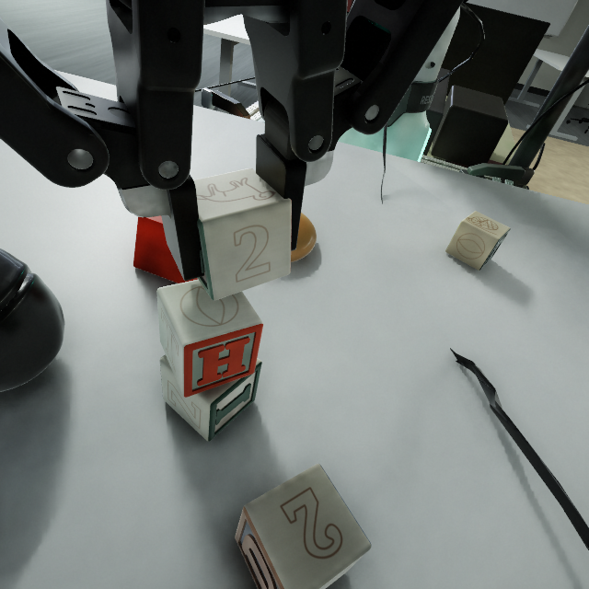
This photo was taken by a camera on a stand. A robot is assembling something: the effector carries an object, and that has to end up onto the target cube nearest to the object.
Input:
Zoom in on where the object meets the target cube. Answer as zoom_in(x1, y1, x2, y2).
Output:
zoom_in(90, 120, 350, 380)
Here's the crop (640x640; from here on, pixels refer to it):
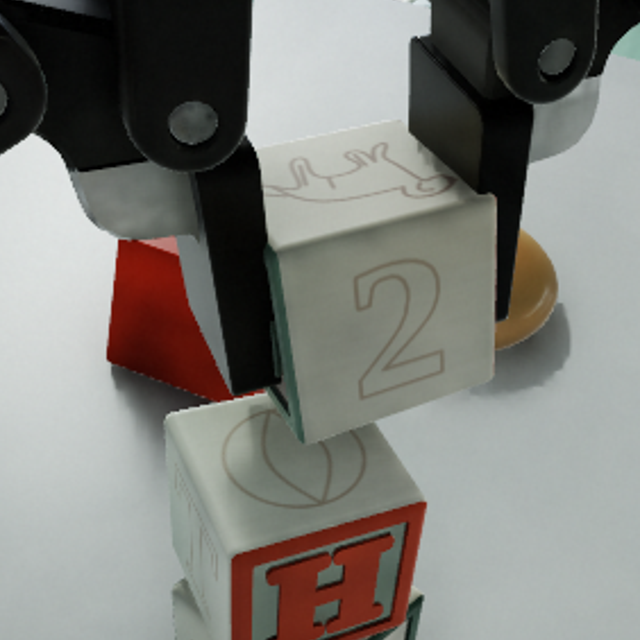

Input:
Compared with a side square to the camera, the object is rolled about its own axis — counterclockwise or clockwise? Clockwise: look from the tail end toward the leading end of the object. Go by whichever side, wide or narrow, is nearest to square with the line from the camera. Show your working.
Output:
Across its leading end, its midline runs from (263, 392) to (449, 333)
Square to the camera, that would run from (256, 369) to (461, 353)
So it's rolled about 22° counterclockwise
So: counterclockwise

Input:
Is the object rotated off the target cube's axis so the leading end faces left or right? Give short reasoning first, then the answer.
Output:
Leading end at (360, 361)
30 mm back along its center line: (343, 178)
If it were straight, that would be at (379, 184)
The difference has a component of 36.4 px left
At about 7.69 px/mm, that's 36.4 / 7.69 = 4.7 mm
Its tail end leans asin(4.7 / 30) = 9° that way, so its leading end points right
So: right

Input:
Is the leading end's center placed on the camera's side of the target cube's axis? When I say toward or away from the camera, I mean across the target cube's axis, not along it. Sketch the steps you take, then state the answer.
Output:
Leading end at (360, 361), target cube at (294, 455)
Gap along the axis ≈ 8.9 mm
Pushed straight on, it lands at (355, 405)
Its miss has a component of 54.3 px away from the camera
Scale that way ≈ 4.42 px/mm
Offset = 54.3 / 4.42 = 12.3 mm
So: no

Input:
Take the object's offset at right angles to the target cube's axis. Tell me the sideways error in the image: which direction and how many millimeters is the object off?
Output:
Right, 8.5 mm

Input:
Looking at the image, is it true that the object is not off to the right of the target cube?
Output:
No

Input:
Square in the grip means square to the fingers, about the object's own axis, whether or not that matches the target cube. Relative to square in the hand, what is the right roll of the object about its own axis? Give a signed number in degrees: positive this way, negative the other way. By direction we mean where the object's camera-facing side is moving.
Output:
3

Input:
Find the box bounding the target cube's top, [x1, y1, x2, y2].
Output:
[161, 372, 432, 559]

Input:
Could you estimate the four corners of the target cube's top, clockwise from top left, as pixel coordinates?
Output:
(161, 410), (346, 372), (432, 500), (230, 559)

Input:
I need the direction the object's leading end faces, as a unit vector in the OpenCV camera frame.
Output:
[-0.02, 0.76, 0.65]
